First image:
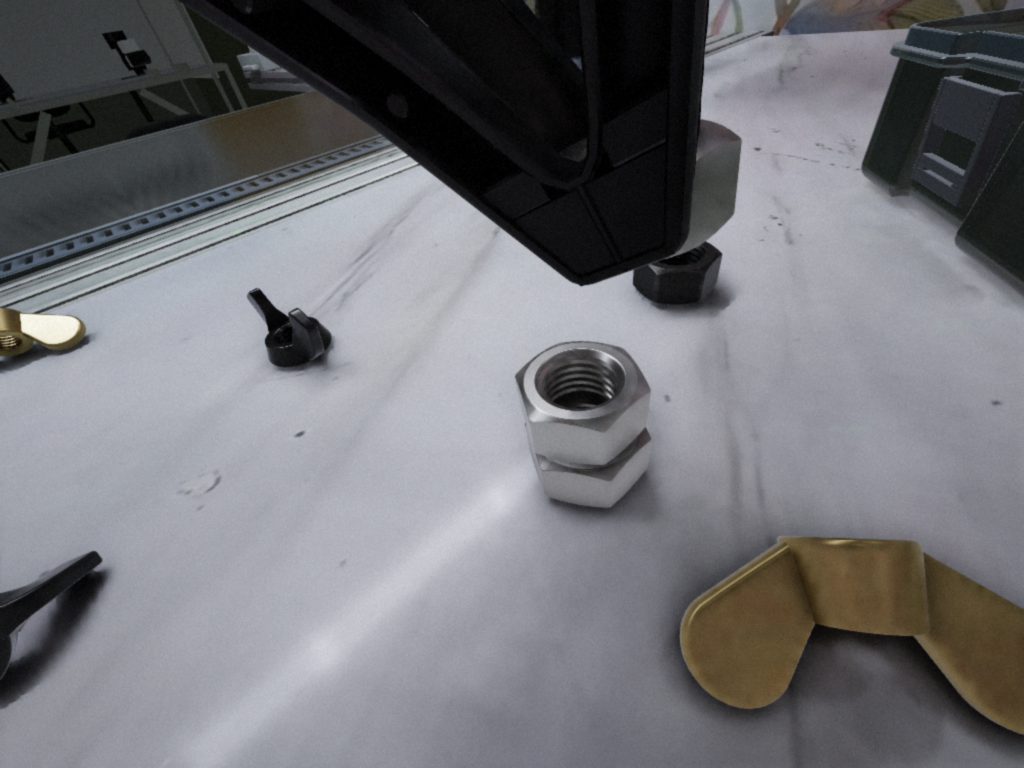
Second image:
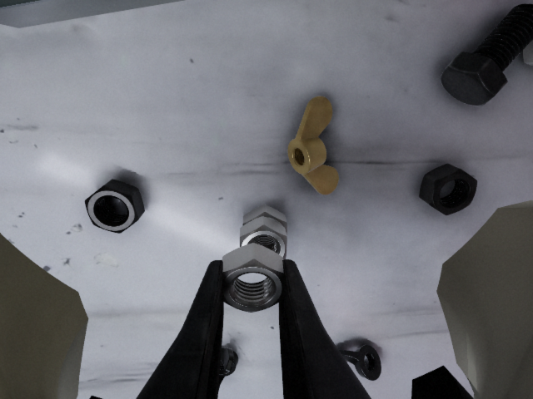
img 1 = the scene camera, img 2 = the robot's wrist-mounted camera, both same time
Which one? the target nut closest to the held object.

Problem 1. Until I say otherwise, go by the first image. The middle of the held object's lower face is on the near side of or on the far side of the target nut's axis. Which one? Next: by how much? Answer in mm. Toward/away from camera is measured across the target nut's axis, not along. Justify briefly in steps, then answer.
The first image: leading end at (635, 230), target nut at (580, 376)
The second image: leading end at (252, 267), target nut at (263, 249)
Let g be the gap along the axis, d the offset away from the first image's camera, and s the offset to the right in the first image
s ≈ 9.1 mm
In the first image it looks 22.1 mm out along the axis: 0.74 g + 0.67 d - 0.05 s = 22.1
In the second image it looks -5.0 mm across the axis (right is positive): -1.0 d - 0.06 s = -5.0
Solving: g = 26.4 mm, d = 4.5 mm
Final answer: 4.5 mm to the far side
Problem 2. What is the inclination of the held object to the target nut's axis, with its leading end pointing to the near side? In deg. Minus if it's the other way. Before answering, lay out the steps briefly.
If it were straight, the held object would be seen about 66° from end-on
It's seen about 67° from end-on
Its rear end leans 67 - 66 = 1° to the far side, so its leading end points to the near side
Final answer: 1
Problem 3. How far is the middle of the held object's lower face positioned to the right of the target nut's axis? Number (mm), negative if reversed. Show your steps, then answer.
Leading end at (635, 230), target nut at (580, 376)
Gap along the axis ≈ 26.5 mm
Pushed straight on, it lands at (628, 361)
Its miss has a component of 48.0 px right
Scale that way ≈ 5.27 px/mm
Offset = 48.0 / 5.27 = 9.1 mm
Final answer: 9.1
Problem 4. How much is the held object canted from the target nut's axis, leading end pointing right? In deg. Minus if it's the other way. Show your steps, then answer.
Leading end at (635, 230)
10 mm back along its center line: (632, 160)
If it were straight, that would be at (640, 160)
The difference has a component of 7.2 px left
At about 7.54 px/mm, that's 7.2 / 7.54 = 1.0 mm
Its rear end leans asin(1.0 / 10) = 6° that way, so its leading end points right
Final answer: 6
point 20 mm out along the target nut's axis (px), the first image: (576, 285)
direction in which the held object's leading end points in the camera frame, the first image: [0.23, 0.74, 0.64]
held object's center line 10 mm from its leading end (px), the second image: (252, 285)
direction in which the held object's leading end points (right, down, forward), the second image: [-0.05, -0.47, 0.88]
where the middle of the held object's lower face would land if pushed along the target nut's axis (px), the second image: (251, 235)
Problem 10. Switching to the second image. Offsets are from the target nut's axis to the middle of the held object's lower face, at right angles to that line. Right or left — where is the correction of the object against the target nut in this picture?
Right
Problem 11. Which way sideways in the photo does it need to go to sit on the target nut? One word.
right
